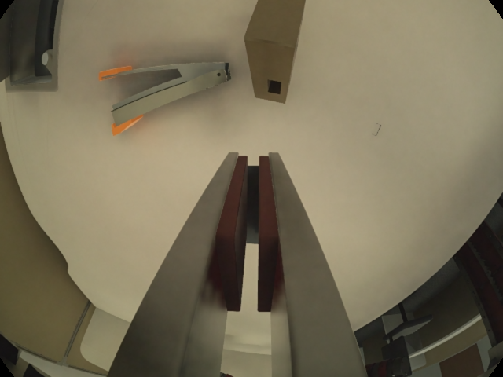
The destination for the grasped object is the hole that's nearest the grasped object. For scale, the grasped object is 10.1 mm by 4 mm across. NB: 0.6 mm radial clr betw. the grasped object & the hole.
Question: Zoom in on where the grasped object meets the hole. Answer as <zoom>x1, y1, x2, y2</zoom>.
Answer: <zoom>140, 10, 410, 280</zoom>
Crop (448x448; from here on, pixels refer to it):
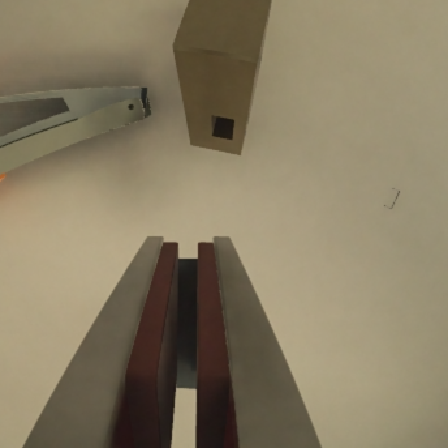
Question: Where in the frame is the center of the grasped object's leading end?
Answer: (191, 259)
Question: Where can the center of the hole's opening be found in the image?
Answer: (222, 128)
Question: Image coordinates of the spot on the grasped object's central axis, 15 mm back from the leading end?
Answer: (190, 331)
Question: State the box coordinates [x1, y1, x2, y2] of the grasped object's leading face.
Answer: [177, 258, 203, 260]
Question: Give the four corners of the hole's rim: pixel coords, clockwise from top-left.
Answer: (211, 115), (234, 119), (232, 140), (212, 136)
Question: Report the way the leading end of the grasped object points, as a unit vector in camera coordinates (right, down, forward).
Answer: [0.01, -1.00, -0.06]
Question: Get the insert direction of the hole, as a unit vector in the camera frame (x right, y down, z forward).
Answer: [0.23, -0.97, -0.04]
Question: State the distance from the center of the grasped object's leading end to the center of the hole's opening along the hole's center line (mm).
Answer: 32.7
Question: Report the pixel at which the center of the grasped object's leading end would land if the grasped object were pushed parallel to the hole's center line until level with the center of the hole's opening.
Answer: (224, 119)
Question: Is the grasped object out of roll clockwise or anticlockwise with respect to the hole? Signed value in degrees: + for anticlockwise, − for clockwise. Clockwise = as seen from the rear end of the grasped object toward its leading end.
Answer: 4
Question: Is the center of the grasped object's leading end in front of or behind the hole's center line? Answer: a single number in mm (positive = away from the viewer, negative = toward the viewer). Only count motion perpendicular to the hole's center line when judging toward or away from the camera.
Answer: -4.7
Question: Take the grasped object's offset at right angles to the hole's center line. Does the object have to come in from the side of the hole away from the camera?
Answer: No
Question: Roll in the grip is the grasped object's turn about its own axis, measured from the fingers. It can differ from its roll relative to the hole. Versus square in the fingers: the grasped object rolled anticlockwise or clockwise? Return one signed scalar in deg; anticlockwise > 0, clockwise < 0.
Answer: 7
